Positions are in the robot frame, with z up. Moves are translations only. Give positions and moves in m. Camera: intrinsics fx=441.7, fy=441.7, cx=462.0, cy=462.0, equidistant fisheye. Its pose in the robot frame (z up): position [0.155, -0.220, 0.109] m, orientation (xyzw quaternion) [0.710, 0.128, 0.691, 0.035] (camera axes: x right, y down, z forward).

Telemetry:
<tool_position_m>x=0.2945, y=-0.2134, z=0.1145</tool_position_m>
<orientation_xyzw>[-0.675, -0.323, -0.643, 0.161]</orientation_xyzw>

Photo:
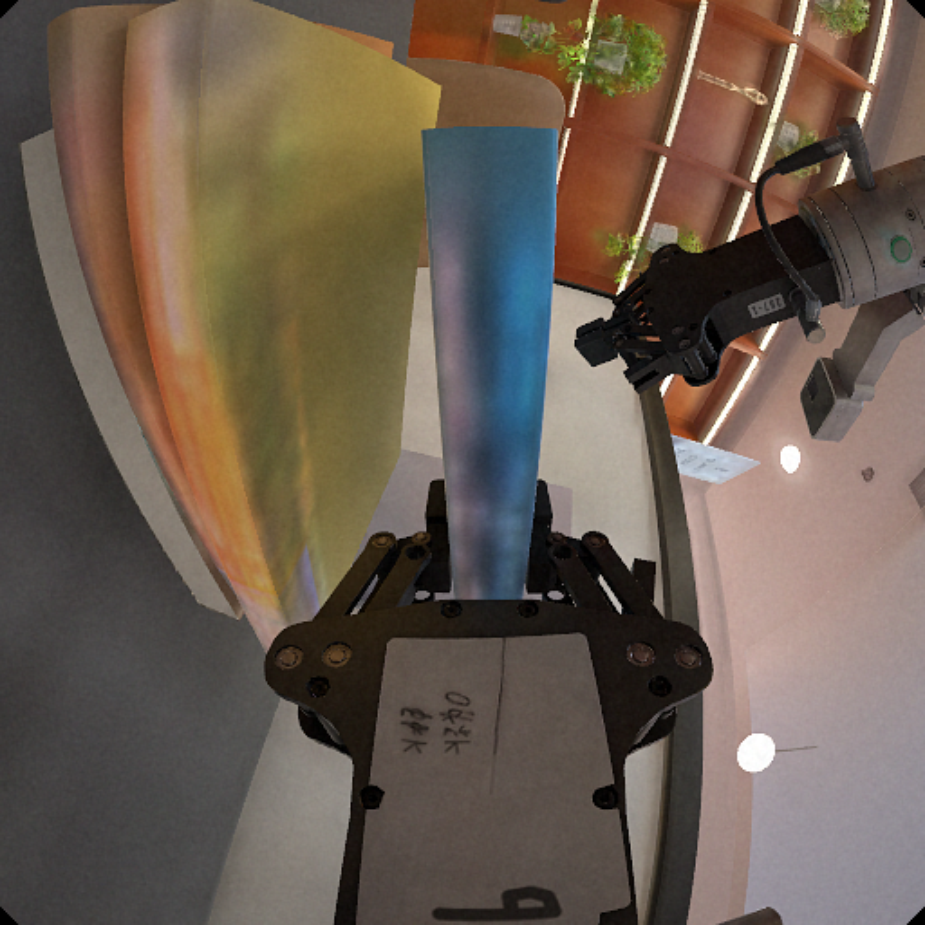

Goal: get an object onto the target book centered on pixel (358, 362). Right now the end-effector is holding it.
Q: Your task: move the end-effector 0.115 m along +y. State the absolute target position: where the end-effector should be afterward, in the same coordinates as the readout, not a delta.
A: x=0.2945, y=-0.0984, z=0.1145
